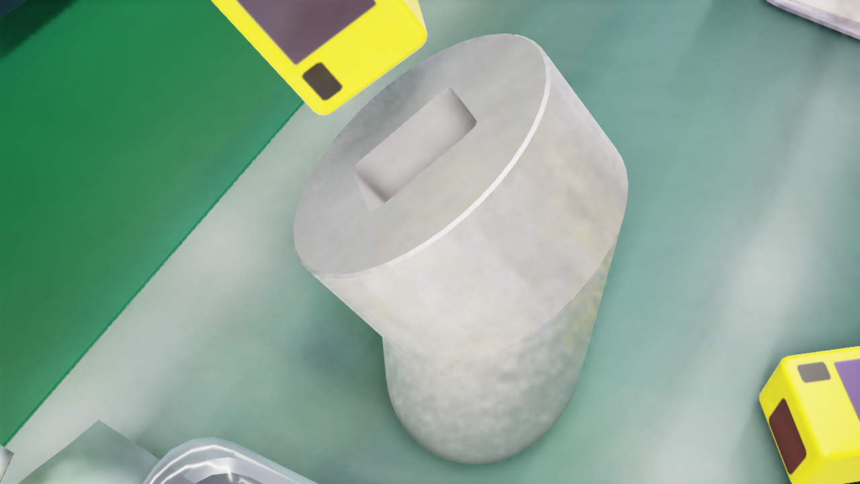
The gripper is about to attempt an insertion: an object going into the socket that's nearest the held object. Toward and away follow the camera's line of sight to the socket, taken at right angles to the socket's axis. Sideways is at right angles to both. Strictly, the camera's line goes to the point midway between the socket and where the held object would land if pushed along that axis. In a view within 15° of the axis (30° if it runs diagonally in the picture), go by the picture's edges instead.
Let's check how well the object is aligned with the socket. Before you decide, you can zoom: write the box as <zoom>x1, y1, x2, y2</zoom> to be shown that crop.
<zoom>270, 0, 560, 290</zoom>
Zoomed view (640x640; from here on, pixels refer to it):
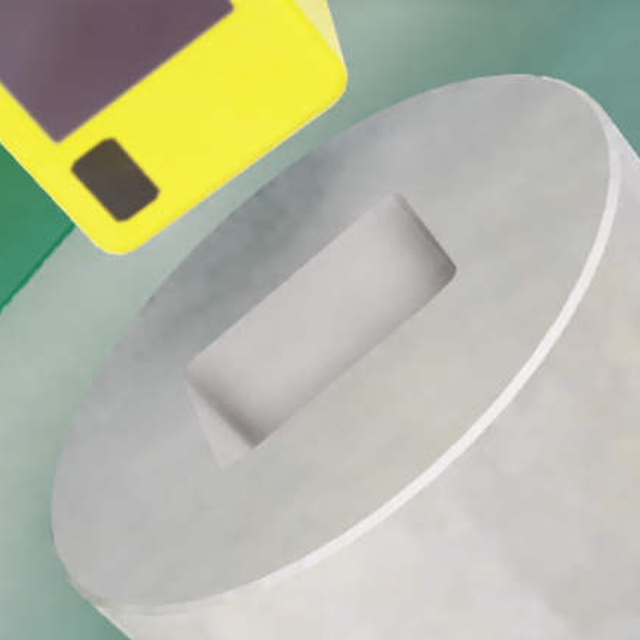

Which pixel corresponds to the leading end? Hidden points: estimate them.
(228, 134)

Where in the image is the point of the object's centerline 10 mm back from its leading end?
(155, 47)

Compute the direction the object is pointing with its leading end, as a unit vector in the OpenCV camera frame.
[0.58, 0.63, 0.52]

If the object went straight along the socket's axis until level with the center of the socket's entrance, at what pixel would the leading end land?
(349, 271)

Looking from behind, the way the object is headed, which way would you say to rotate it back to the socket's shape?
Counterclockwise.

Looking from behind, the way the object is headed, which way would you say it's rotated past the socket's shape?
Clockwise.

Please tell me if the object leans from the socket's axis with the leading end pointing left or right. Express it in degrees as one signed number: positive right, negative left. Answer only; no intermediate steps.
-1

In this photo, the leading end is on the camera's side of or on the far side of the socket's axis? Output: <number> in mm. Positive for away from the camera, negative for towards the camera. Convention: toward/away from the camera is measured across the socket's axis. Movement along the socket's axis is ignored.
3.1

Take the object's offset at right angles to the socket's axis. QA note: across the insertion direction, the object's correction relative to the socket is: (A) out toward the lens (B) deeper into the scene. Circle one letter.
A

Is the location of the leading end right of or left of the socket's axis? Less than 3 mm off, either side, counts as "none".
right

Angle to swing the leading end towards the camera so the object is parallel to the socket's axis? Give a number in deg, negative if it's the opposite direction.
-1
